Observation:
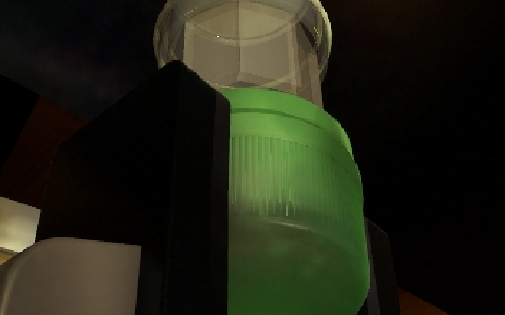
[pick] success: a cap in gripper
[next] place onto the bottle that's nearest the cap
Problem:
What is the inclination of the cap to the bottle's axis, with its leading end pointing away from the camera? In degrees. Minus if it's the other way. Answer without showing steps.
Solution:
-1
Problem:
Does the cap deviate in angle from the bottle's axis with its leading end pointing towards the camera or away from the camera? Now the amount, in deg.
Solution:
towards, 1°
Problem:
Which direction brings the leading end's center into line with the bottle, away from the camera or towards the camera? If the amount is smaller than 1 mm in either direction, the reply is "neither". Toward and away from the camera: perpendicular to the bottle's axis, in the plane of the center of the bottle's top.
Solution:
away
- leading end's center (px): (247, 164)
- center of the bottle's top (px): (244, 132)
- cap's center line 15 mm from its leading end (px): (248, 268)
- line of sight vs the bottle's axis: 45°
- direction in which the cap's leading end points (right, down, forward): [0.02, -0.74, 0.68]
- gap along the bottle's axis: 8 mm
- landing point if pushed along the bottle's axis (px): (246, 115)
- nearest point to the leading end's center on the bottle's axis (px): (245, 181)
